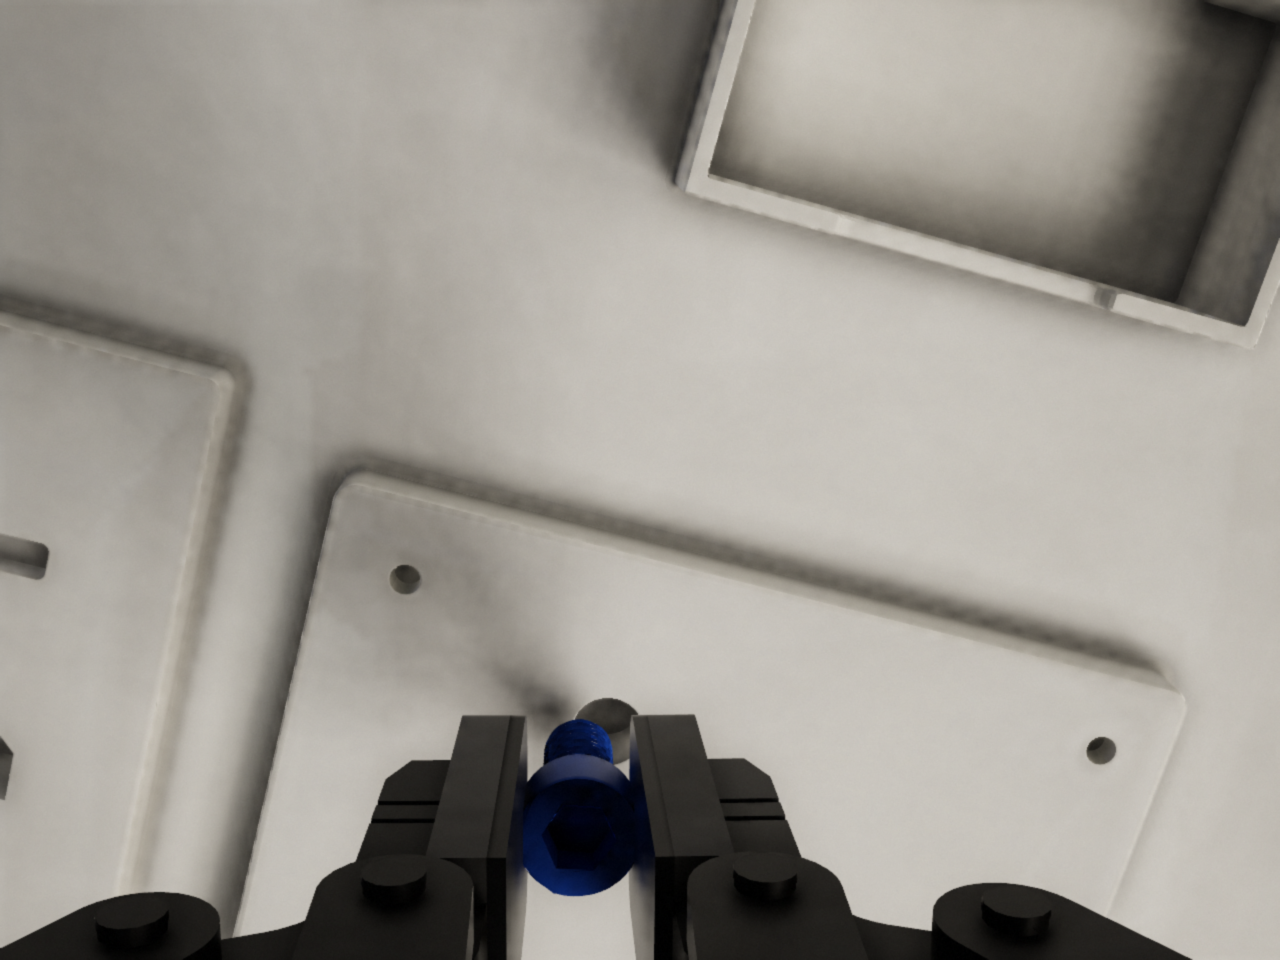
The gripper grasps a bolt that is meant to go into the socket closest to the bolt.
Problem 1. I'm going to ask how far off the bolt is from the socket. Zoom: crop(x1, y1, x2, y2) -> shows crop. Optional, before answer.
crop(410, 660, 690, 940)
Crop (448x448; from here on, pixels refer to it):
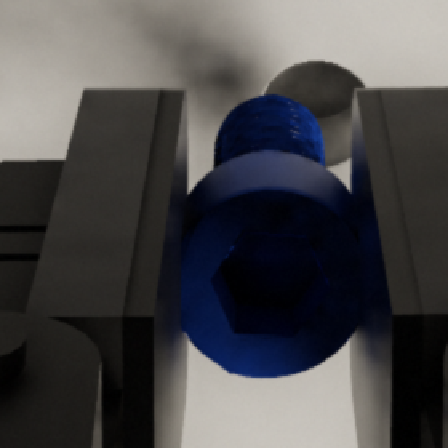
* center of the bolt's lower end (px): [269, 146]
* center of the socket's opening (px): [315, 115]
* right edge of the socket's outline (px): [372, 115]
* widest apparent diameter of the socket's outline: 114 px
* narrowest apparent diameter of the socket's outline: 104 px
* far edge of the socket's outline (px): [315, 167]
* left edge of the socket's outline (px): [258, 115]
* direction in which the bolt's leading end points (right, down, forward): [-0.04, -0.13, 0.99]
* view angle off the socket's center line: 24°
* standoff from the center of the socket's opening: 0.6 cm
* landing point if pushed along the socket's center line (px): [270, 115]
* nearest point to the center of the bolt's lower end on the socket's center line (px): [316, 146]

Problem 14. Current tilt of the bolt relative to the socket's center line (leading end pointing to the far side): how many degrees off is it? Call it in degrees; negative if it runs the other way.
7
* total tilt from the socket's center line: 7°
